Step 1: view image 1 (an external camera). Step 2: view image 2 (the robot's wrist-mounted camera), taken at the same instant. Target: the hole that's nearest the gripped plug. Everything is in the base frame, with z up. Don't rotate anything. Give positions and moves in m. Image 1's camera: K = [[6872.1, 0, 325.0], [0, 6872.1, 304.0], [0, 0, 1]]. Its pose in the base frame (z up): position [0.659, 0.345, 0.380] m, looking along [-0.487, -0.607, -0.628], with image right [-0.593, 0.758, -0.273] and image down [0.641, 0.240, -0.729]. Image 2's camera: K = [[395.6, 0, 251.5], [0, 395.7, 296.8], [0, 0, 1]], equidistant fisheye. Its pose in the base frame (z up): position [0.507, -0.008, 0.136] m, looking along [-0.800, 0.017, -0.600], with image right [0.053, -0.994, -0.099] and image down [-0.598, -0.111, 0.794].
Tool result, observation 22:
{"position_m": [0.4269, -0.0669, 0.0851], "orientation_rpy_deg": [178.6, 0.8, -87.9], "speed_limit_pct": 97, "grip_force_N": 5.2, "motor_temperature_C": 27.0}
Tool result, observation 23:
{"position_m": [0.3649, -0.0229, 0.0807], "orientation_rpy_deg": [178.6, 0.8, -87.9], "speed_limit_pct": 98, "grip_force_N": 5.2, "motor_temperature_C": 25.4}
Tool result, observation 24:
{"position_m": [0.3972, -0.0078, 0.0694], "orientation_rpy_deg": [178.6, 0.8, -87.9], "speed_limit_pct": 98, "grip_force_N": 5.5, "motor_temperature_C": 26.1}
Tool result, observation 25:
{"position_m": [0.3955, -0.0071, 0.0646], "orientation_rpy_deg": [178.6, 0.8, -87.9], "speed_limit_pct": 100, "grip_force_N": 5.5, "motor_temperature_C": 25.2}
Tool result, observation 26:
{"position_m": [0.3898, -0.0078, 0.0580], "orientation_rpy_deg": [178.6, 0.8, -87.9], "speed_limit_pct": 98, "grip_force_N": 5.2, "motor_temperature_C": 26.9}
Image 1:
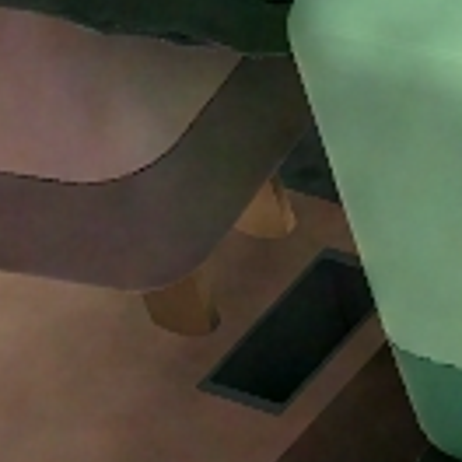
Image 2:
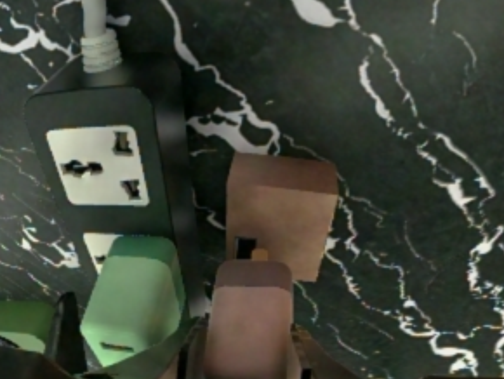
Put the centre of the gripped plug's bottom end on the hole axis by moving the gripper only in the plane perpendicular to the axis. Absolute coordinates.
[0.3900, -0.0005, 0.0580]

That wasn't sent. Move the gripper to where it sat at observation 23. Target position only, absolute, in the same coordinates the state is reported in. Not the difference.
[0.3649, -0.0229, 0.0807]
